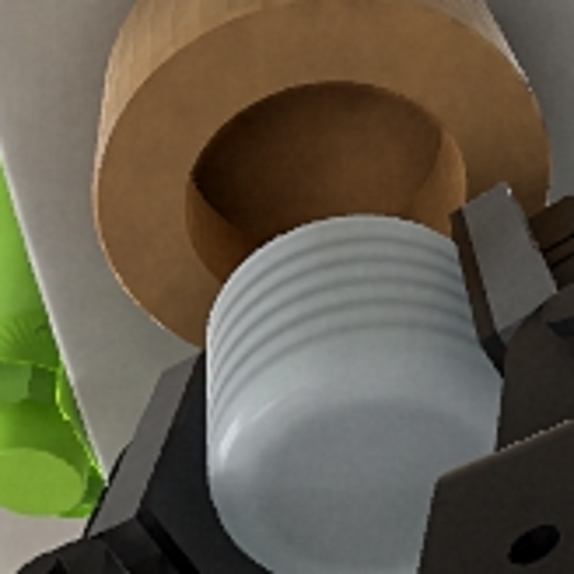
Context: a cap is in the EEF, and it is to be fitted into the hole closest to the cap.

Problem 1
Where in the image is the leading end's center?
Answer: [354, 342]

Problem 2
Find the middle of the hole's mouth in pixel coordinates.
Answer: [327, 206]

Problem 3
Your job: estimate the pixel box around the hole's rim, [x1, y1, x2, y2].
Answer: [184, 81, 466, 314]

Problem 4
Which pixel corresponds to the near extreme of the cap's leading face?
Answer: [330, 217]

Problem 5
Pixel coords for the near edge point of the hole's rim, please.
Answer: [304, 83]

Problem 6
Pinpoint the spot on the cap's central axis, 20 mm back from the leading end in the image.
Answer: [377, 473]

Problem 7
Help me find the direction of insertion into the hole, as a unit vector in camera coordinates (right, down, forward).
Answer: [-0.13, -0.46, 0.88]

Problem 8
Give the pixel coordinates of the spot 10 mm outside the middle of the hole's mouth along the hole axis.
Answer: [337, 263]

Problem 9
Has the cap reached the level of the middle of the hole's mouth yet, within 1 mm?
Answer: No

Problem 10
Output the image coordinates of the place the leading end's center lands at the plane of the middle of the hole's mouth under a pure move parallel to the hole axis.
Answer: [337, 255]

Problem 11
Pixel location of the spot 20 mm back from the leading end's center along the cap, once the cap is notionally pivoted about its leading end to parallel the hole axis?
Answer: [383, 490]

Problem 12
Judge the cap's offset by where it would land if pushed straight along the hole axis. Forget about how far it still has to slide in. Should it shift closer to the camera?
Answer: Yes

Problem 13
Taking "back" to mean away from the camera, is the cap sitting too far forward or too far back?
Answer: too far back

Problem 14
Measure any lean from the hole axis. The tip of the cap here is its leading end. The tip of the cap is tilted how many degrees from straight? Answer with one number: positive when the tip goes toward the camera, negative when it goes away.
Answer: -7°

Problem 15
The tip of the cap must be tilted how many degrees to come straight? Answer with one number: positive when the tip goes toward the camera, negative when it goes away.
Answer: +7°

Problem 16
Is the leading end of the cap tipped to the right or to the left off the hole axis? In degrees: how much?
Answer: Right, 1°

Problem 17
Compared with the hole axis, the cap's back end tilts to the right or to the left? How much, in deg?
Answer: Left, 1°

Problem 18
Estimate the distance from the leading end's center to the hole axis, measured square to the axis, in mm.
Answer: 7.0 mm
